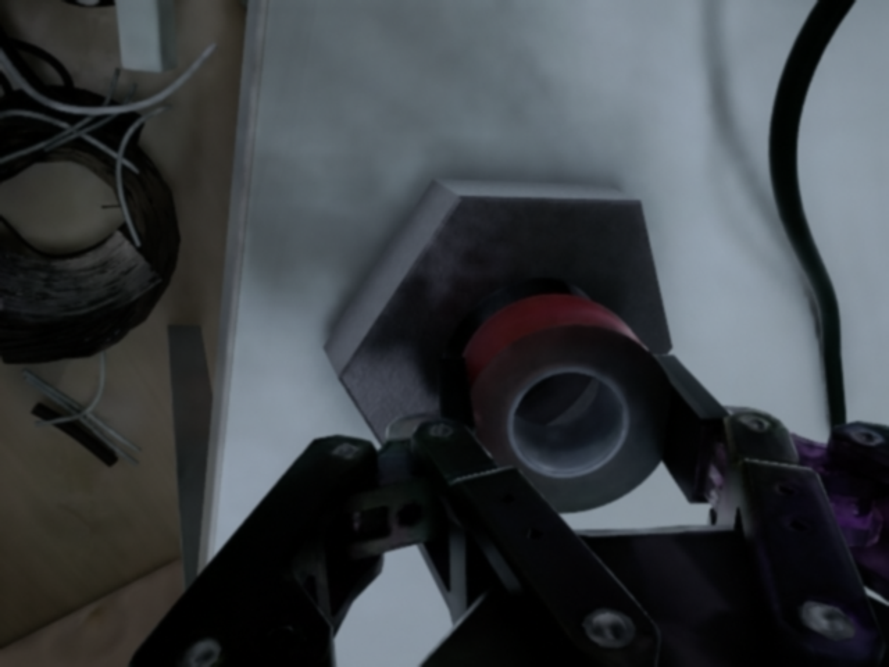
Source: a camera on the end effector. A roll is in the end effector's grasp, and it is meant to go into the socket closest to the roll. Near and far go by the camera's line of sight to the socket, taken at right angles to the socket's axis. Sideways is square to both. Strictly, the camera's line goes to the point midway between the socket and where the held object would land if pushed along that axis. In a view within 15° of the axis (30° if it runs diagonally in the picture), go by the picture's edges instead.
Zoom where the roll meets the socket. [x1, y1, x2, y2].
[260, 200, 640, 580]
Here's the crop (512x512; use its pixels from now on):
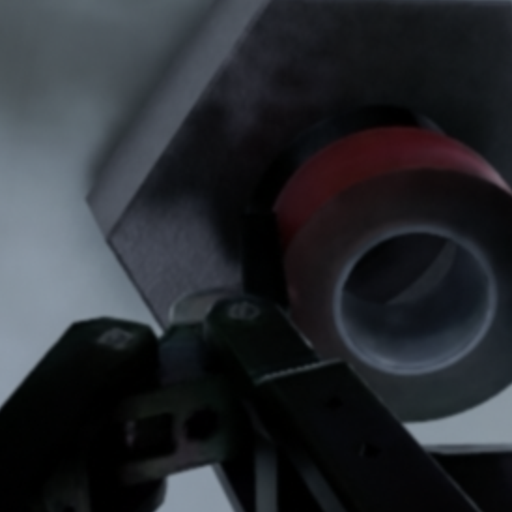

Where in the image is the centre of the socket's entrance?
(357, 218)

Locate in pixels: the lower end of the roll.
(392, 244)

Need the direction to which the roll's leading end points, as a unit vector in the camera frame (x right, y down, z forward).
[-0.02, -0.34, 0.94]

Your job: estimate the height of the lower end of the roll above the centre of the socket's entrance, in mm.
13.4

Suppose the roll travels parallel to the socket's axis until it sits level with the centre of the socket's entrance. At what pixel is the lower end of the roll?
(360, 214)

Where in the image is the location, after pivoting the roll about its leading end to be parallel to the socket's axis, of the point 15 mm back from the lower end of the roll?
(432, 283)

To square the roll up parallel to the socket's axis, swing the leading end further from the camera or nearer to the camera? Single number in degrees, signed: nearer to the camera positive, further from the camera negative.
20.0

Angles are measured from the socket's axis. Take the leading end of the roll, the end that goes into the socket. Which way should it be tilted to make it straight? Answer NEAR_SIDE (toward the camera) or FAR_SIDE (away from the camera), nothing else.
NEAR_SIDE

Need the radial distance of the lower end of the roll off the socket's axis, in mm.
1.1
